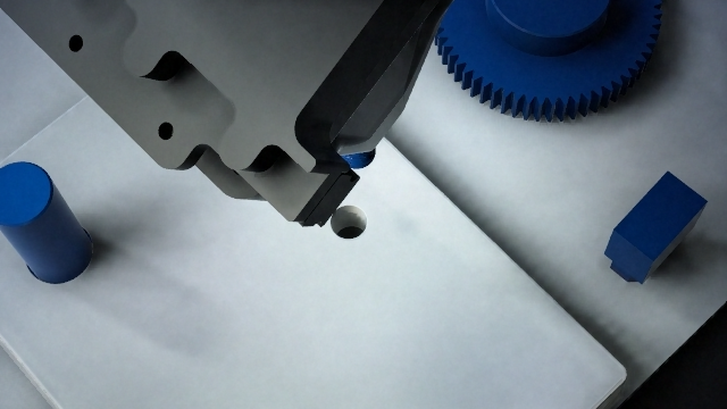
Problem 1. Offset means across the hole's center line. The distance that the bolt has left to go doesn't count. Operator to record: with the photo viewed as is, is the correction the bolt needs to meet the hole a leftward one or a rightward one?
Leftward
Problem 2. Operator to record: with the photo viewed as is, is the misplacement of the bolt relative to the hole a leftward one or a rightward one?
Rightward
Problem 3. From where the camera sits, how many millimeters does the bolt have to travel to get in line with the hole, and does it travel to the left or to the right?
3.7 mm, to the left
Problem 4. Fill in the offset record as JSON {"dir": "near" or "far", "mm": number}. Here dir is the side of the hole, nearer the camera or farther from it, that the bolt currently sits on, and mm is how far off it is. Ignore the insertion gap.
{"dir": "far", "mm": 2.5}
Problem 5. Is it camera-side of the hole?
No.
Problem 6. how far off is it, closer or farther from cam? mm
farther, 2.5 mm
